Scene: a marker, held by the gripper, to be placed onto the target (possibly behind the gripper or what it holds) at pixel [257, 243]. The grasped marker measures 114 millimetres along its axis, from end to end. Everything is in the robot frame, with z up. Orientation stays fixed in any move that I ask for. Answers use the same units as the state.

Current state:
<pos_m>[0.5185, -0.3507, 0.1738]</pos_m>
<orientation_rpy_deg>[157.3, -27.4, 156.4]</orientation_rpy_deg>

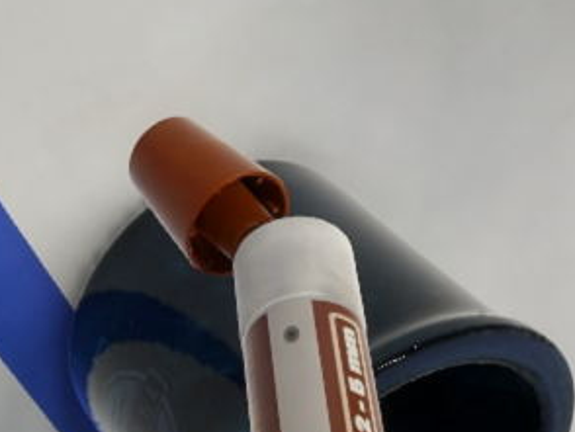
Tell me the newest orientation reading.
[157.3, -27.4, 156.4]
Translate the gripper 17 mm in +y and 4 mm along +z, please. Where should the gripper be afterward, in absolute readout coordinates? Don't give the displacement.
[0.5185, -0.3337, 0.1778]
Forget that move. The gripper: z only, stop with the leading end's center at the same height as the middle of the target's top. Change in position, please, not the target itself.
[0.0000, 0.0000, -0.0068]
